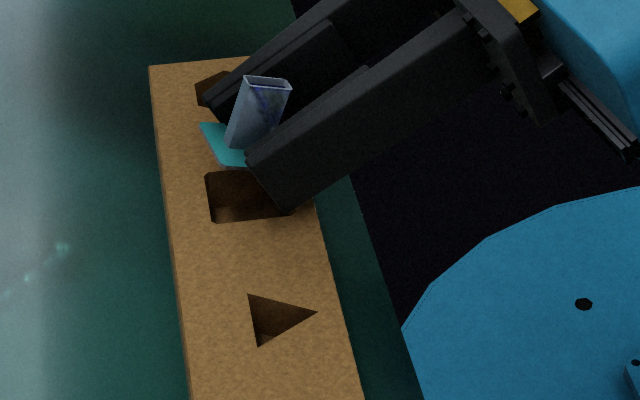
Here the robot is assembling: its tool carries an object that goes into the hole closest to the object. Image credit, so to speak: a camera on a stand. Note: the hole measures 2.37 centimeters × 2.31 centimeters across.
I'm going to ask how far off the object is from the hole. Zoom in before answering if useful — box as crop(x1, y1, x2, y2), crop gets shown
crop(130, 20, 350, 240)
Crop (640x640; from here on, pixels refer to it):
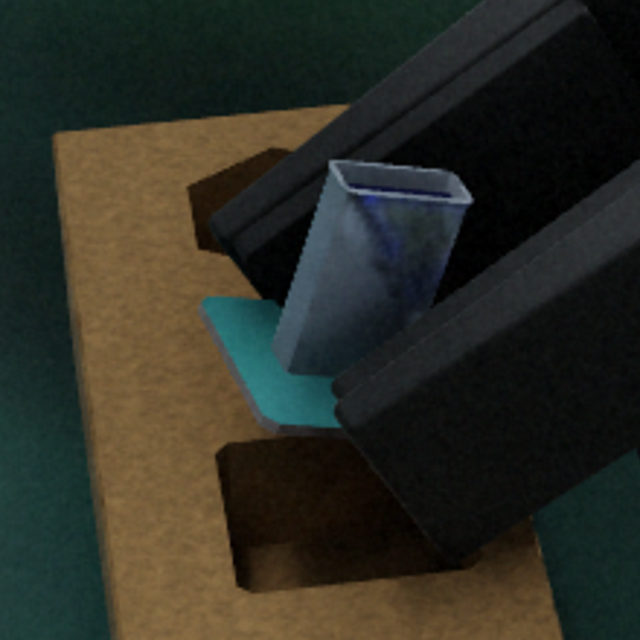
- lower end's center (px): (331, 386)
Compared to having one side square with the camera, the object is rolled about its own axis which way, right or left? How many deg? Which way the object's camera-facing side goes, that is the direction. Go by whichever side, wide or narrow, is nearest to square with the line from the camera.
29° right
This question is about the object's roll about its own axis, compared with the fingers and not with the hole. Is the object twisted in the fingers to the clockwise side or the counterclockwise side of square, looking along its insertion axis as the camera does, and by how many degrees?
the clockwise side, 5 degrees
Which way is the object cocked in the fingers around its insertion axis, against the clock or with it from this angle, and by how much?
With the clock, 5°
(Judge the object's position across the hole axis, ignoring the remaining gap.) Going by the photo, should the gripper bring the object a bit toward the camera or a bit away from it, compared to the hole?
A bit toward the camera, 3.1 mm.
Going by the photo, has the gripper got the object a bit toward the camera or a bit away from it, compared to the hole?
A bit away from the camera, 3.1 mm.
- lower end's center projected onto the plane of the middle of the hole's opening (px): (335, 485)
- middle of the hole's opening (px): (346, 505)
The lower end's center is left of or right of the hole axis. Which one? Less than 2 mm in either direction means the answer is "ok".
ok
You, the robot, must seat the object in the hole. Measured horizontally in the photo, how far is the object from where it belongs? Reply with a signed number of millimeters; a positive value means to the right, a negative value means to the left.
-0.9 mm
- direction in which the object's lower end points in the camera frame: [-0.31, 0.81, 0.50]
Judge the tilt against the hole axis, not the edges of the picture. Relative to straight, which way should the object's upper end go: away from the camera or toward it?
Its upper end should go toward the camera.
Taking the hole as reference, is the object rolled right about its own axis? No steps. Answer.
yes
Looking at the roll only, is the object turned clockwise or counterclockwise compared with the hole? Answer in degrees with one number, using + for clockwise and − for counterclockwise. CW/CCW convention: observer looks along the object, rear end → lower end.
-11
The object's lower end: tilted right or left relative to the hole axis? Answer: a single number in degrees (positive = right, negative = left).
-19
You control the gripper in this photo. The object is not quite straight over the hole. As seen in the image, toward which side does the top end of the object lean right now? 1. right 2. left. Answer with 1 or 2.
1
